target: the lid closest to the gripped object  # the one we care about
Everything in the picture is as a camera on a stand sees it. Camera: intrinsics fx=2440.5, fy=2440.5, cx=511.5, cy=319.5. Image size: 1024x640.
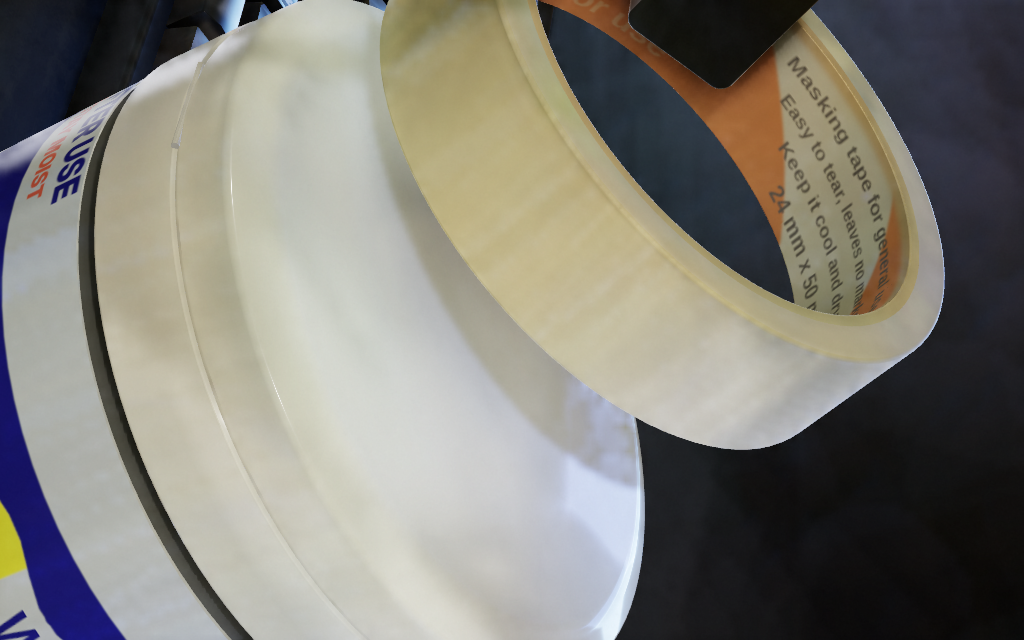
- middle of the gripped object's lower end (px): (615, 192)
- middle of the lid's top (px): (482, 313)
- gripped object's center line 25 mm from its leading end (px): (726, 98)
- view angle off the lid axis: 63°
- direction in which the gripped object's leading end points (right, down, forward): [-0.64, 0.54, 0.55]
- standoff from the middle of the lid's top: 15 mm
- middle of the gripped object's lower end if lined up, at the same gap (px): (567, 278)
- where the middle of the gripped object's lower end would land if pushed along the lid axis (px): (535, 226)

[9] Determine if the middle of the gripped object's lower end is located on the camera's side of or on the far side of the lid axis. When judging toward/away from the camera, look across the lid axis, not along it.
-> far side

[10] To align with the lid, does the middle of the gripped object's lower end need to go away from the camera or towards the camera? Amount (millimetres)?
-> towards, 29 mm

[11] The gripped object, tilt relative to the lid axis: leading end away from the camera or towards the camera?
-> away

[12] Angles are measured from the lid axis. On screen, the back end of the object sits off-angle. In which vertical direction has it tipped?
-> Up
